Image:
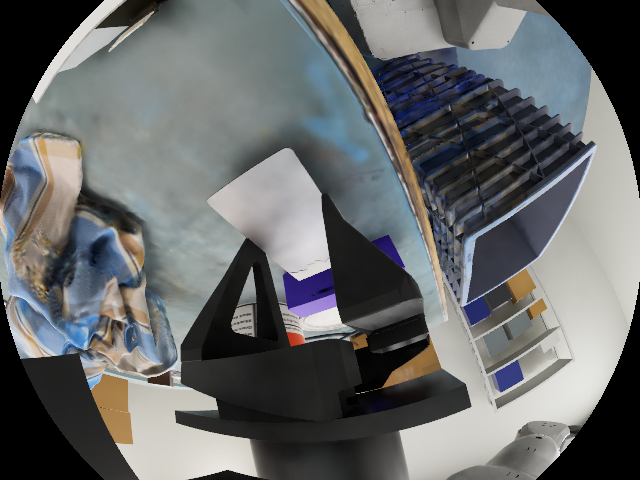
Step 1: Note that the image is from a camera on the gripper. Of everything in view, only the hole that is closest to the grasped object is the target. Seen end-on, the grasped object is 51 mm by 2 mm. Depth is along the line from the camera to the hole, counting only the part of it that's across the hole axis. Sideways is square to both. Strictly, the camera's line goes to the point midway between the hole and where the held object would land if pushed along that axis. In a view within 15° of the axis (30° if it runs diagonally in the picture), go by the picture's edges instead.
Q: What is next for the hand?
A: Swing the grasped object's rear end 6.6° to the right and 5.4° nearer to the camera, pivoting on its leading end. Shift the grasped object 0.6 mm to the right. Then guide it straight in.
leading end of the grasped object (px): (328, 268)
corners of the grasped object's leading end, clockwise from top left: (298, 279), (358, 253), (359, 255), (299, 281)
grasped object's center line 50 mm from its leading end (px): (291, 228)
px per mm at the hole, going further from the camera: 1.0
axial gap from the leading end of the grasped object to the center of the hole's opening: 34.4 mm
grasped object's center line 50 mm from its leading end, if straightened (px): (302, 227)
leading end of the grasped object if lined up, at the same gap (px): (328, 267)
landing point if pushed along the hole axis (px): (339, 285)
